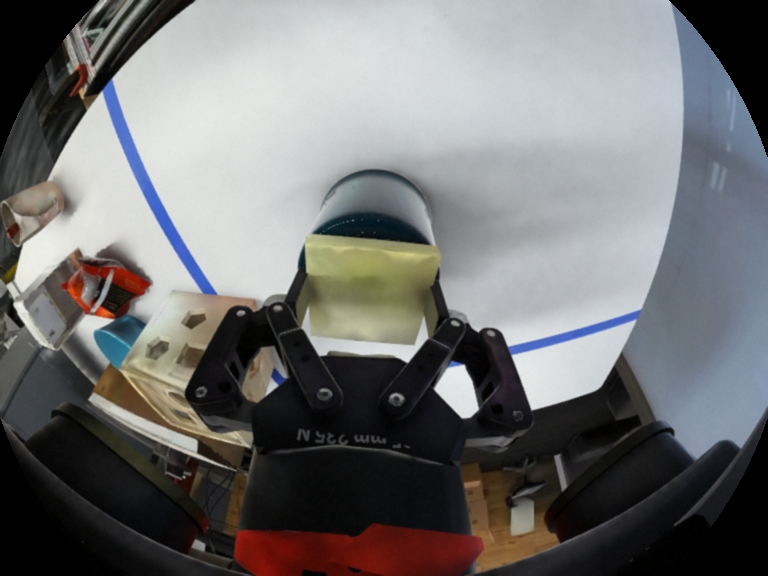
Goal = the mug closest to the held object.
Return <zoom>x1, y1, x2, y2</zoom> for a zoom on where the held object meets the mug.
<zoom>230, 170, 470, 410</zoom>
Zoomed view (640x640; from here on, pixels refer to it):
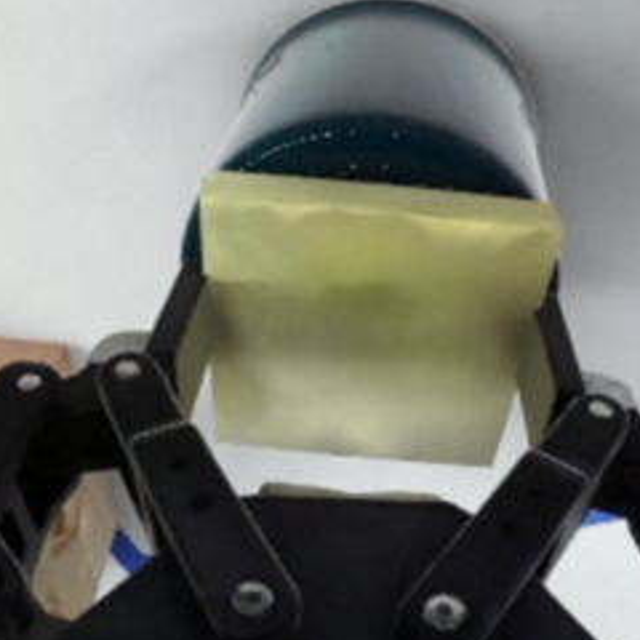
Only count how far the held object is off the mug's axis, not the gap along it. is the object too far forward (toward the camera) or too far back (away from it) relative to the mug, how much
too far back, 4.4 mm
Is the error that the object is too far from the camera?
Yes
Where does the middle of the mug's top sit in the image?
(366, 301)
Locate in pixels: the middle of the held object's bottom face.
(364, 321)
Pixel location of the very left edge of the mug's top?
(181, 279)
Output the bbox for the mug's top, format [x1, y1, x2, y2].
[182, 127, 552, 430]
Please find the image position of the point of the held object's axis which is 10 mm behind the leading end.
(361, 348)
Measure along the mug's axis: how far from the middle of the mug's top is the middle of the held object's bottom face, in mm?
2.5 mm
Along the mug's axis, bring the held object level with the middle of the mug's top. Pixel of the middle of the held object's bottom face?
(365, 315)
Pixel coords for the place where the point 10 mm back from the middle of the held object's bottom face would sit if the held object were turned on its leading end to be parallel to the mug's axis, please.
(361, 348)
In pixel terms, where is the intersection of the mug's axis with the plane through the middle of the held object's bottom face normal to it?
(365, 307)
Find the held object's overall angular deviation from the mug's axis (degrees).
0°
